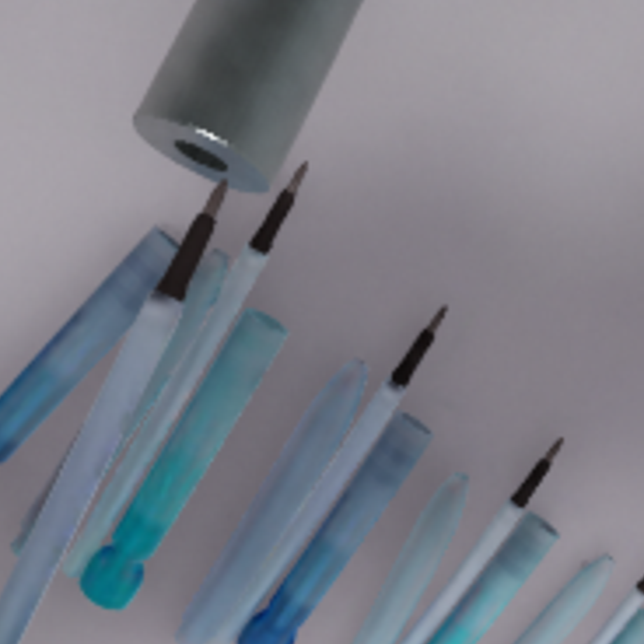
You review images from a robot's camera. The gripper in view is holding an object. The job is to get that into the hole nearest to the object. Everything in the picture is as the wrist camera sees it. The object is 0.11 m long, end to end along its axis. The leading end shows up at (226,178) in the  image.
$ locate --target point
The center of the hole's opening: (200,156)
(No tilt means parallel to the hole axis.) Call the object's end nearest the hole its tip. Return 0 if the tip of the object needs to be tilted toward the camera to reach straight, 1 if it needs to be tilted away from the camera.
0
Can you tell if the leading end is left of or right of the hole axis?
Right
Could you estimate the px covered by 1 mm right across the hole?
6.7
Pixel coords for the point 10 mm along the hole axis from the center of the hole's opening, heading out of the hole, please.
(171,213)
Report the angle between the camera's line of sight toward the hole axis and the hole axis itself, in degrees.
75
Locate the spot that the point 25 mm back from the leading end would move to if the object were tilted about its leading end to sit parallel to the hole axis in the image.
(150,326)
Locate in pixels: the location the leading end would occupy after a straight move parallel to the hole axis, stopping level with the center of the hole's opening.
(230,169)
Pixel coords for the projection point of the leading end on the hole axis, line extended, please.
(195,165)
